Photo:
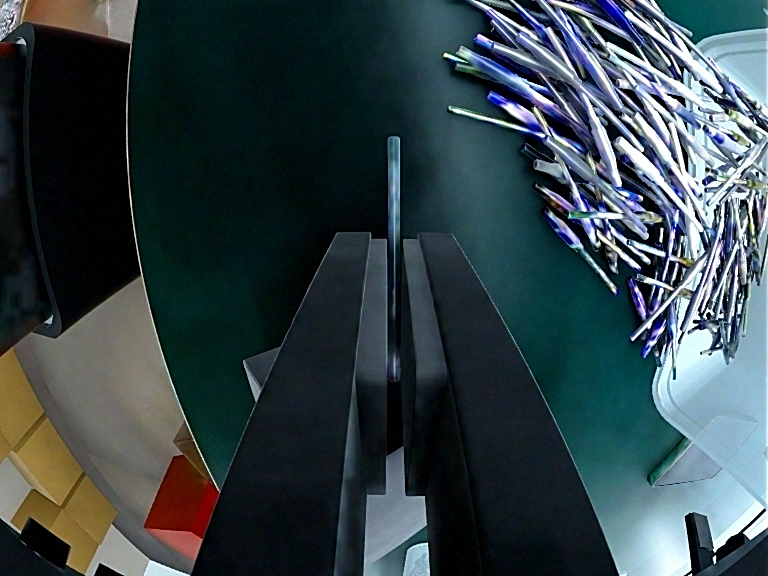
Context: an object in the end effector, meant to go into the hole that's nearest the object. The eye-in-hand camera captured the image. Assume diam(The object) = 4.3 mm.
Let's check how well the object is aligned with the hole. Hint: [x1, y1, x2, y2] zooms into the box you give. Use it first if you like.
[270, 230, 490, 450]
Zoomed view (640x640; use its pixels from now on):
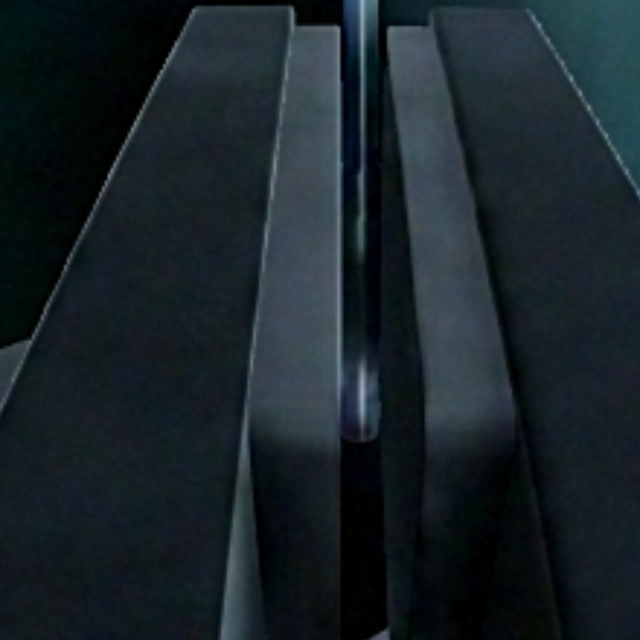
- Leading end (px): [358, 434]
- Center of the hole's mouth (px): [360, 517]
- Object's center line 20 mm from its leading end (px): [360, 188]
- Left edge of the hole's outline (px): [323, 518]
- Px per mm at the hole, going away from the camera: 9.4
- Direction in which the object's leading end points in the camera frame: [0.01, 0.96, 0.29]
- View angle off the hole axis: 46°
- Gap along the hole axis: 2.0 mm
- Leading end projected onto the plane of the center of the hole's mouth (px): [359, 453]
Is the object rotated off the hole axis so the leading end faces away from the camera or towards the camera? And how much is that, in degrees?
7° towards
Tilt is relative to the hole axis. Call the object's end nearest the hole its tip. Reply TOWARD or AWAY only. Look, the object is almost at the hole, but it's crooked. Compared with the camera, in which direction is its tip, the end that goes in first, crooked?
TOWARD
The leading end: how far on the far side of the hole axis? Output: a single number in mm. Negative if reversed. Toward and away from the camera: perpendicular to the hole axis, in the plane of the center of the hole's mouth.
7.3
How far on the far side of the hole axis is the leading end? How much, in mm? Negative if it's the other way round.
7.3
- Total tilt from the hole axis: 7°
